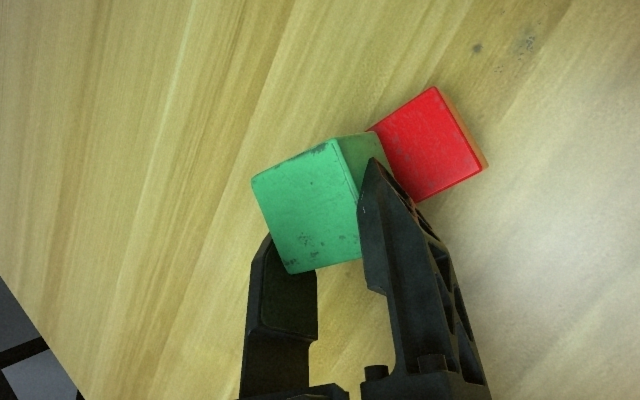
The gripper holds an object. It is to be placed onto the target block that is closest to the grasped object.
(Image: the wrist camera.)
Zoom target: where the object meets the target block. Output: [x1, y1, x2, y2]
[220, 0, 590, 370]
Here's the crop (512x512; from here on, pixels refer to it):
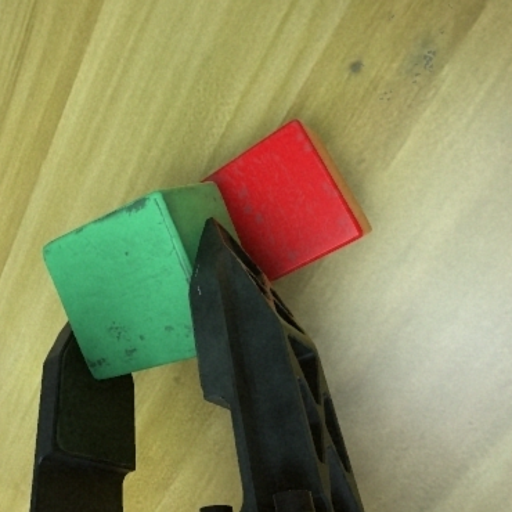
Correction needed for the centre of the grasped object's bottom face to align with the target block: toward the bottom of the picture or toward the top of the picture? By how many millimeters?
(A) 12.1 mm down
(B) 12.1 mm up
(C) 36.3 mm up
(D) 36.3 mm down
B
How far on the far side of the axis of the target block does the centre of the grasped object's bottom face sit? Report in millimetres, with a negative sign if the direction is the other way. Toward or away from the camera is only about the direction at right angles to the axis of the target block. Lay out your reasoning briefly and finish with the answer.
Leading end at (184, 262), target block at (268, 210)
Gap along the axis ≈ 8.1 mm
Pushed straight on, it lands at (194, 260)
Its miss has a component of 79.9 px to the far side
Scale that way ≈ 2.99 px/mm
Offset = 79.9 / 2.99 = 26.7 mm
So: 26.7
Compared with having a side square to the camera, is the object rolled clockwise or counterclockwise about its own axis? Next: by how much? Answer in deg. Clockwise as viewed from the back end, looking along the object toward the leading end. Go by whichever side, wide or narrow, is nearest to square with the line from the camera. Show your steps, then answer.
Across its leading end, its midline runs from (161, 204) to (207, 319)
Square to the camera, that would run from (155, 207) to (213, 317)
So it's rolled about 7° clockwise
So: clockwise, 7°
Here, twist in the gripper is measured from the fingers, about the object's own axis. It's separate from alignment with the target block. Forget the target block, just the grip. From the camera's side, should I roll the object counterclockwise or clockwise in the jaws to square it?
counterclockwise
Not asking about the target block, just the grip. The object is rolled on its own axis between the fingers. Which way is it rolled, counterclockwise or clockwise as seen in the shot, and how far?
Clockwise, 8°
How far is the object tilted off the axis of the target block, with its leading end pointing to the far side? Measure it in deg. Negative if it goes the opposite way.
0
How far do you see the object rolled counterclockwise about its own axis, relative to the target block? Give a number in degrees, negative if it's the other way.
-9
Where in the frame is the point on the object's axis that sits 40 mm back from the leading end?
(122, 295)
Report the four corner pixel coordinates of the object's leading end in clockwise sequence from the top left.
(113, 227), (216, 178), (265, 303), (157, 334)
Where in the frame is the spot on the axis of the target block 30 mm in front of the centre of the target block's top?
(237, 211)
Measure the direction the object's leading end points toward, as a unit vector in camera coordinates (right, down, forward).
[0.48, -0.23, 0.85]
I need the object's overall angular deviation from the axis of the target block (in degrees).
6°
